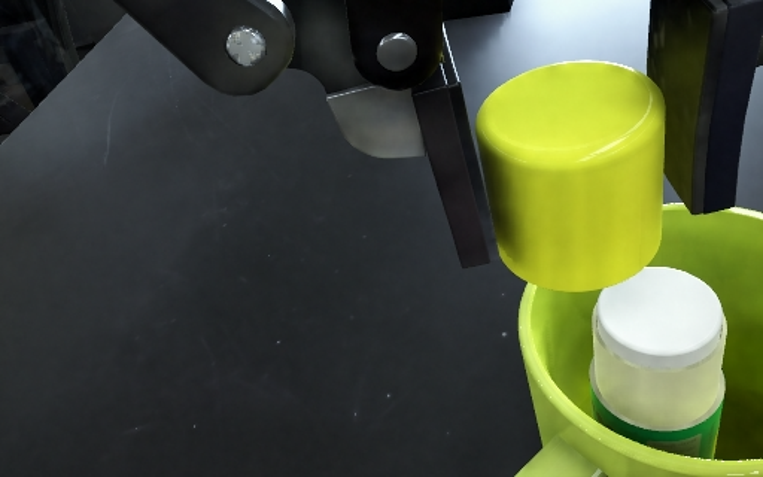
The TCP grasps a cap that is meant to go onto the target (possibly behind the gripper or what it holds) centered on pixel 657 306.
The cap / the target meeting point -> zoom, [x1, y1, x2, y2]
[303, 0, 763, 460]
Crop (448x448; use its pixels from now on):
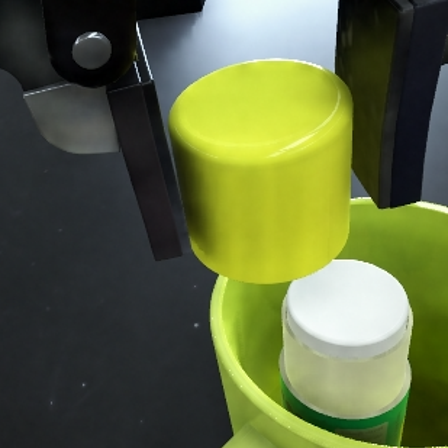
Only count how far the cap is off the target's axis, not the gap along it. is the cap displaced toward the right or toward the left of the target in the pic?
toward the left
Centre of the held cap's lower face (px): (265, 226)
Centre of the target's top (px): (345, 297)
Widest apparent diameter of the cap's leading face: 160 px
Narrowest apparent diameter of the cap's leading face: 107 px
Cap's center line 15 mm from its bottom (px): (260, 168)
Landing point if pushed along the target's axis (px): (272, 304)
